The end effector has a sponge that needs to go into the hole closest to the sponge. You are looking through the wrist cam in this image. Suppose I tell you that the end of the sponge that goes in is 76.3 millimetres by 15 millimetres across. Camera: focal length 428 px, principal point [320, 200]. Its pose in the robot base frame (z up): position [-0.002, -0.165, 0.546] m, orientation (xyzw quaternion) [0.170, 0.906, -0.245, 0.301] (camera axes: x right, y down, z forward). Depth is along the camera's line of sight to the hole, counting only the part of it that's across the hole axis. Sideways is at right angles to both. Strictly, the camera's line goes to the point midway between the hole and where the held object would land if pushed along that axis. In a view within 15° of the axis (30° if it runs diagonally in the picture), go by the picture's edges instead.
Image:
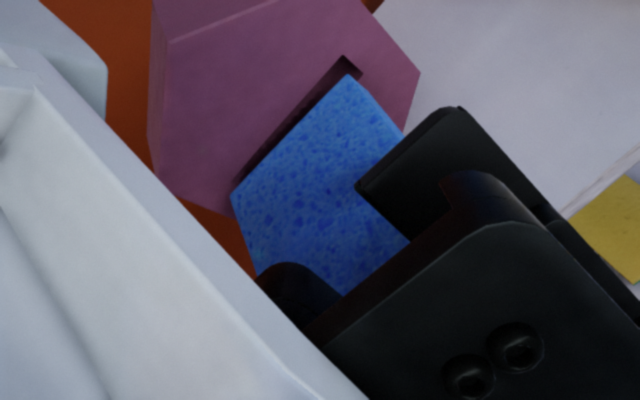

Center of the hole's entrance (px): [294, 129]
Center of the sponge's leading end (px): [293, 143]
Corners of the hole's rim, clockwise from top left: [343, 53], [364, 73], [254, 192], [230, 180]
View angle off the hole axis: 38.9°
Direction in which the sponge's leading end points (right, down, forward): [-0.36, -0.69, 0.63]
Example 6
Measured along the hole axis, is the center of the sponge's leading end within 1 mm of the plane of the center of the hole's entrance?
No
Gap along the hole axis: 9.5 mm
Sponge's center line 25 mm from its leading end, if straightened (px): [315, 178]
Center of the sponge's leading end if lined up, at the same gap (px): [302, 140]
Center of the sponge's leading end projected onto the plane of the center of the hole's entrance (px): [286, 132]
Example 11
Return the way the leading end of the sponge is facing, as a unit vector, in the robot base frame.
[0.25, -0.97, 0.02]
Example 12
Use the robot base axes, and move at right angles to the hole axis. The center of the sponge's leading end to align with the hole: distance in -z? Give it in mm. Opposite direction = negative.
2.3
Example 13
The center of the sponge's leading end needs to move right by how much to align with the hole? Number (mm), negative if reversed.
4.0
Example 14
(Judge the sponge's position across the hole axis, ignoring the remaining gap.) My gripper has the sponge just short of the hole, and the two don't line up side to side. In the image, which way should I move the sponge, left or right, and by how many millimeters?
Right, 4.0 mm
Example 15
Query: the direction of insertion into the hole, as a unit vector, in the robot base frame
[0.30, -0.95, 0.00]
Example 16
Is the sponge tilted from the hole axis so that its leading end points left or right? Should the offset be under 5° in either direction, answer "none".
none
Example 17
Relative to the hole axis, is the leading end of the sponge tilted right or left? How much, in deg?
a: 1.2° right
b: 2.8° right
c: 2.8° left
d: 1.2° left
b
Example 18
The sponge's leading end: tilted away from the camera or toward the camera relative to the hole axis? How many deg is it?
2.4° toward
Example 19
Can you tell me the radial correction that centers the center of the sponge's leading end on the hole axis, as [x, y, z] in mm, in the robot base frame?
[-3.2, -1.0, -2.3]
